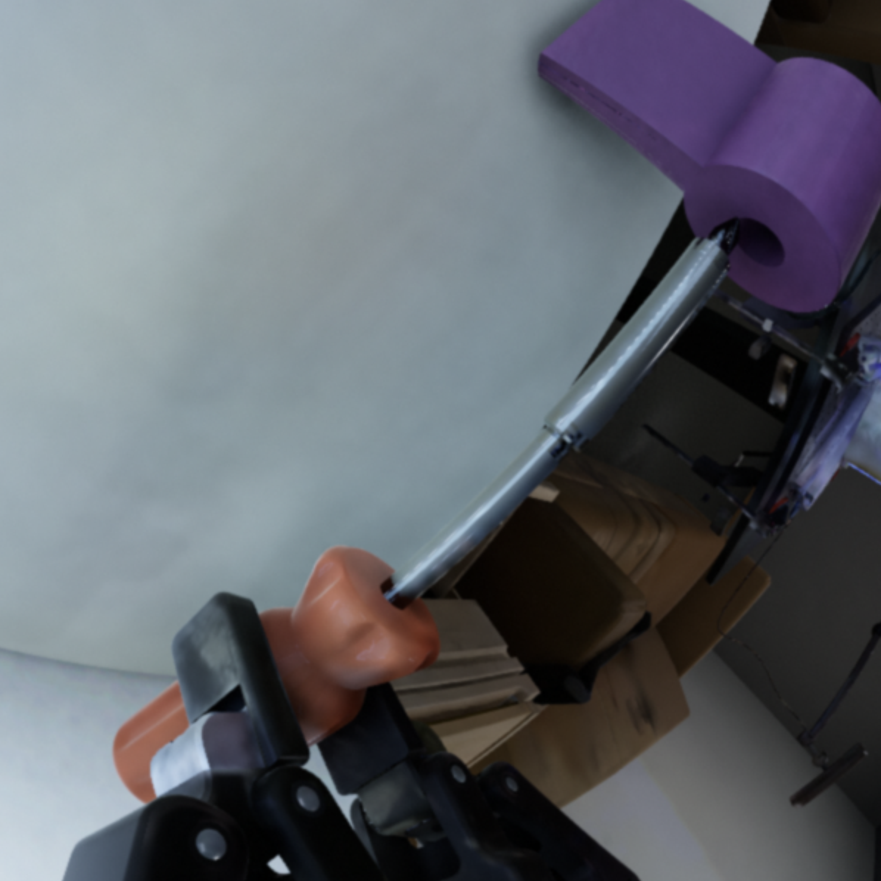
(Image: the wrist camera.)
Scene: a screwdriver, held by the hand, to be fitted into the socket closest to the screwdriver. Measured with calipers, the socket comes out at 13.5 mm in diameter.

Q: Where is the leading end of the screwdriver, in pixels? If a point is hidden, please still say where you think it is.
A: (737, 218)

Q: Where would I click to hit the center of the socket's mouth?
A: (758, 242)

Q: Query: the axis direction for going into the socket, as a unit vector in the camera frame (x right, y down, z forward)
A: [0.69, -0.72, -0.07]

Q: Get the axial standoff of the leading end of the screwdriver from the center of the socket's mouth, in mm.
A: 0.7

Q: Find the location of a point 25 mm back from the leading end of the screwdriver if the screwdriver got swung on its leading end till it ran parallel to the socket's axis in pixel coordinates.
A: (674, 302)

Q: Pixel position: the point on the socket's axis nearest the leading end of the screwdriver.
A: (756, 245)

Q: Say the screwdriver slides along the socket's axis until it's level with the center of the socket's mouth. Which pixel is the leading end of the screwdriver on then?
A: (739, 216)

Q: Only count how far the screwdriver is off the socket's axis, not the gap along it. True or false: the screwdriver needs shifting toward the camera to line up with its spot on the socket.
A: False

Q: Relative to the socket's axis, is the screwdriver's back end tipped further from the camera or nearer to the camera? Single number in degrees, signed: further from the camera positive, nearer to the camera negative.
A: 0
